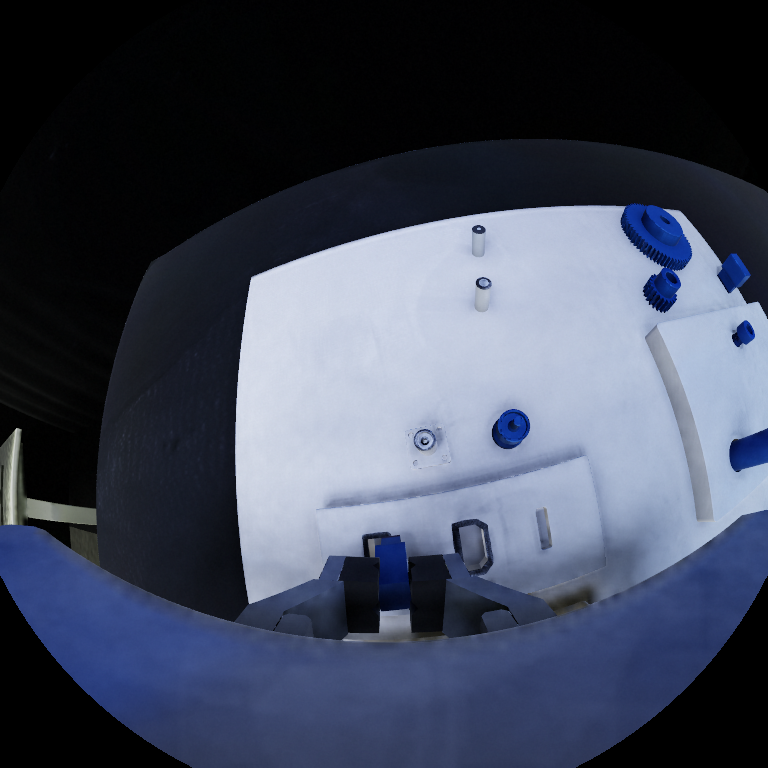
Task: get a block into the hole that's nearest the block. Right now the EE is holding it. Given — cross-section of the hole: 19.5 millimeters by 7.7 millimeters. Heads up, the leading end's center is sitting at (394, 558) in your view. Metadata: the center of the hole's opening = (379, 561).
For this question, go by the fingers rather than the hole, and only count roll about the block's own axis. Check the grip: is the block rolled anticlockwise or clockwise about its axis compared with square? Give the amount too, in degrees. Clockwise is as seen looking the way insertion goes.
7° anticlockwise

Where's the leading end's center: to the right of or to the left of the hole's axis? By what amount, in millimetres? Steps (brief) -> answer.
Leading end at (394, 558), hole at (379, 561)
Gap along the axis ≈ 10.8 mm
Pushed straight in, it lands at (399, 552)
Its miss has a component of 19.8 px to the right
Scale that way ≈ 2.5 px/mm
Offset = 19.8 / 2.5 = 7.9 mm
=> 7.9 mm right

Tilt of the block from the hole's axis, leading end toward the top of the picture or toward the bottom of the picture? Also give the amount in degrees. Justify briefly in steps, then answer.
Leading end at (394, 558)
20 mm back along its center line: (394, 585)
If it were straight, that would be at (381, 571)
The difference has a component of 14.6 px toward the bottom of the picture
At about 3.06 px/mm, that's 14.6 / 3.06 = 4.8 mm
Its back end leans asin(4.8 / 20) = 14° that way, so its leading end points toward the top of the picture
=> 14° up

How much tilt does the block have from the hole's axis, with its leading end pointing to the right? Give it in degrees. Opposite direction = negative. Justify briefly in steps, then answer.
Leading end at (394, 558)
20 mm back along its center line: (394, 585)
If it were straight, that would be at (381, 571)
The difference has a component of 12.3 px to the right
At about 3.36 px/mm, that's 12.3 / 3.36 = 3.7 mm
Its back end leans asin(3.7 / 20) = 11° that way, so its leading end points to the left
=> -11

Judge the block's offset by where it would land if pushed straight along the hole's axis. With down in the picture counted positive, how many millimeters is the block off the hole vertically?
-3.8 mm
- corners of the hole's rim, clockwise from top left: (367, 539), (385, 537), (392, 582), (373, 583)
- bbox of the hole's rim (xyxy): [367, 537, 392, 583]
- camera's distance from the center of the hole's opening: 12.4 cm
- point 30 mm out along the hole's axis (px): (356, 580)
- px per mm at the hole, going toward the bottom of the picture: 2.3
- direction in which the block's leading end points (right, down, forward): [0.03, 0.14, 0.99]
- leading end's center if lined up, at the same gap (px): (372, 567)
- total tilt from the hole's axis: 17°
